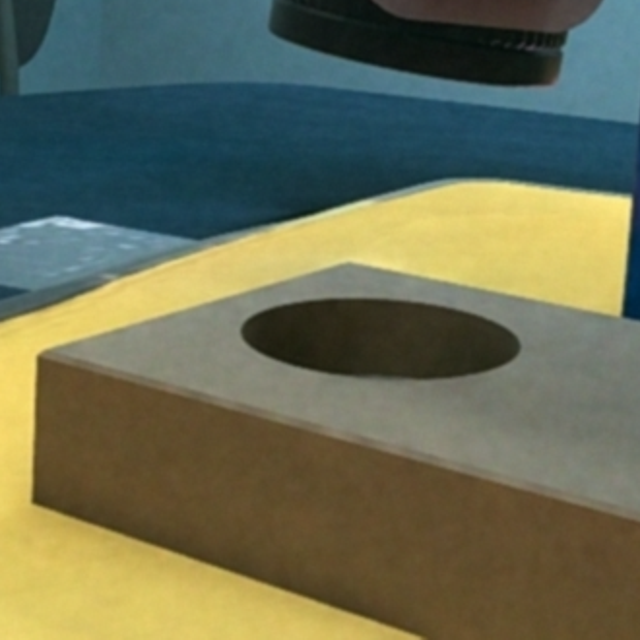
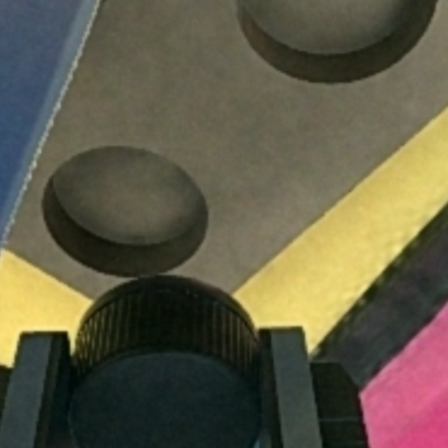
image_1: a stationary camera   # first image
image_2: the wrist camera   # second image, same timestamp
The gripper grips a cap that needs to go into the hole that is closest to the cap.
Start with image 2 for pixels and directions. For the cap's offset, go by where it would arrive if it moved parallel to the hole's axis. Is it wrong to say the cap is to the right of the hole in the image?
No

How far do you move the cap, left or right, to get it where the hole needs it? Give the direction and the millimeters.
11 mm left

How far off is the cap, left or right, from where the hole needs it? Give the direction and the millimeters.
11 mm right

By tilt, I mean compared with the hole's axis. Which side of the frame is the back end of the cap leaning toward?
Right

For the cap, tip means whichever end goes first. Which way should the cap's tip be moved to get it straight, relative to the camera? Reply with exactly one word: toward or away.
toward

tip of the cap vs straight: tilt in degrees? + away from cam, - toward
+5.8°

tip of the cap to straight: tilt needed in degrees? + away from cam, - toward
-5.8°
